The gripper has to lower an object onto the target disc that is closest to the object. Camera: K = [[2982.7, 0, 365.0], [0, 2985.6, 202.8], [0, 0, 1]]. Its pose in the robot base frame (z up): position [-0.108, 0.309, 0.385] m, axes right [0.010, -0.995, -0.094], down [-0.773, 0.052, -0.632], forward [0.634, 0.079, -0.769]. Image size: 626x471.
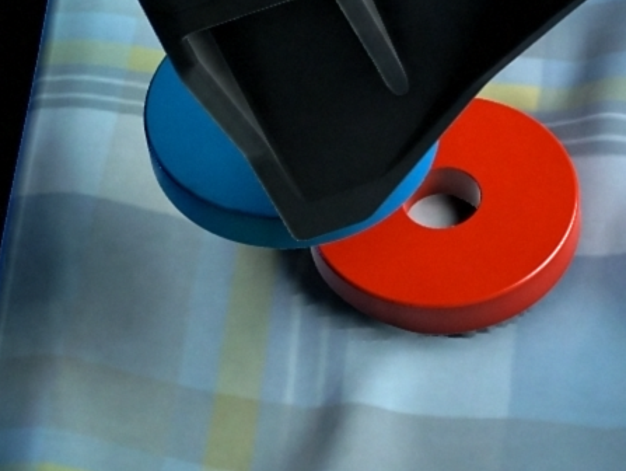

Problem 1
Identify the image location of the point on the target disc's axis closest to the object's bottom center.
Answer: [427, 77]

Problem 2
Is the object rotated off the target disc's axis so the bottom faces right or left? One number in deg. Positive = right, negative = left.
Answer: -1

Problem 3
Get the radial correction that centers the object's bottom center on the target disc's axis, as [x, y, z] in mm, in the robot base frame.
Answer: [10.4, -20.6, 0.0]

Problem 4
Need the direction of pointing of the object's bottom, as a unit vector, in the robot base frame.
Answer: [0.01, 0.01, -1.00]

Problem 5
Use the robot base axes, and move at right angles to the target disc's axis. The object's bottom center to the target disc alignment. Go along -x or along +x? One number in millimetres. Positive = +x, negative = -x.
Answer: 10.4

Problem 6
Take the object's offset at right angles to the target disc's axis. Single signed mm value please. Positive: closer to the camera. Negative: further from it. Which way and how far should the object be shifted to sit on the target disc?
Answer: -7.9

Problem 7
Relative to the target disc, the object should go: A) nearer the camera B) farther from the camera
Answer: B

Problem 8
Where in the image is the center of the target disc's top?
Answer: [441, 197]

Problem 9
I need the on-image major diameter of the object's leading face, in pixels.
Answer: 291

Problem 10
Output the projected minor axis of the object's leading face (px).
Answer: 221

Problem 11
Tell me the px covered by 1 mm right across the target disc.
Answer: 6.1

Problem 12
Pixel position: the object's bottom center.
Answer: [294, 135]

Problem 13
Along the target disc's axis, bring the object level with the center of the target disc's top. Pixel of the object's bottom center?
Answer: [315, 253]

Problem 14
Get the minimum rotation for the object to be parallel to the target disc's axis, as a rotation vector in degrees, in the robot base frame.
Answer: [-1, 1, 0]

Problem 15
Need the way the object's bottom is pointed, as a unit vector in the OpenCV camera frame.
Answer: [0.08, 0.62, 0.78]
